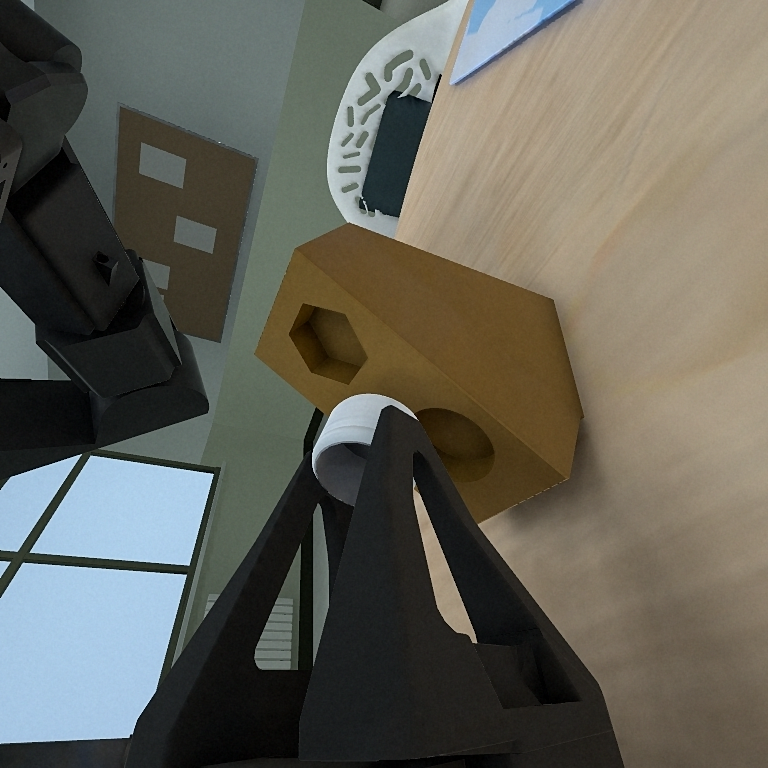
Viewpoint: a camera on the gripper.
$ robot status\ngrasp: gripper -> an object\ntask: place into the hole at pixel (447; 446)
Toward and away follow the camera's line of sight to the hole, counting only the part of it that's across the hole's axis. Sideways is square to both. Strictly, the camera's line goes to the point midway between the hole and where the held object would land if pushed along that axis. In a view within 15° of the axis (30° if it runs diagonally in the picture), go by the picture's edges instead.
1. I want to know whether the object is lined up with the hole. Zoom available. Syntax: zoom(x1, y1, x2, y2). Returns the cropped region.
zoom(200, 270, 510, 580)
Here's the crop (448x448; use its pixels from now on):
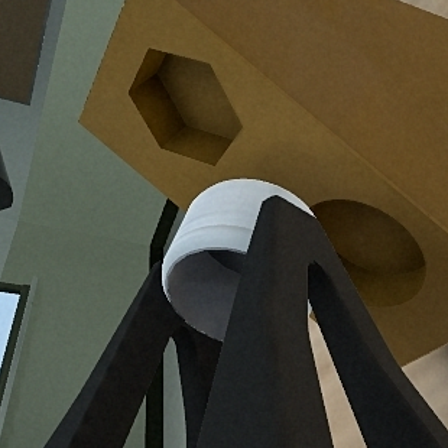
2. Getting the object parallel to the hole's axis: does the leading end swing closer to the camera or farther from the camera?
closer
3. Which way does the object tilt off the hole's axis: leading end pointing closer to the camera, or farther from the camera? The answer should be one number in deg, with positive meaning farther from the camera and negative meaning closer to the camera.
6
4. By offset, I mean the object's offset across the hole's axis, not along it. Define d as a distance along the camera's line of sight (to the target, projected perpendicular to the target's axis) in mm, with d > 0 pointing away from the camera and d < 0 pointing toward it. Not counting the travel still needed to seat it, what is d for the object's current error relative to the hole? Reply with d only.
-5.3
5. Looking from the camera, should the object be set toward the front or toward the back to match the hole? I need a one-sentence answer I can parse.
It should be set toward the back.
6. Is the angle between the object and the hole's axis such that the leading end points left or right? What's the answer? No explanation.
left
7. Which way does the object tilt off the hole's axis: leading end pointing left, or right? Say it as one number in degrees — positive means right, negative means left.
-14
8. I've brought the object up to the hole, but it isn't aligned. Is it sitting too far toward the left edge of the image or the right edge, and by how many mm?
The left edge, 23.9 mm
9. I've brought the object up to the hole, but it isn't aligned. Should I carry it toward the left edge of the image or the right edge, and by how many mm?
The right edge, 23.9 mm
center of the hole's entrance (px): [357, 255]
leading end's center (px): [255, 230]
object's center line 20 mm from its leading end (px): [234, 293]
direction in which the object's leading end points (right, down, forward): [0.21, -0.57, 0.80]
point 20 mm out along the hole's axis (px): [327, 311]
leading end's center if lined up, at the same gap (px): [333, 299]
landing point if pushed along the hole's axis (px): [285, 191]
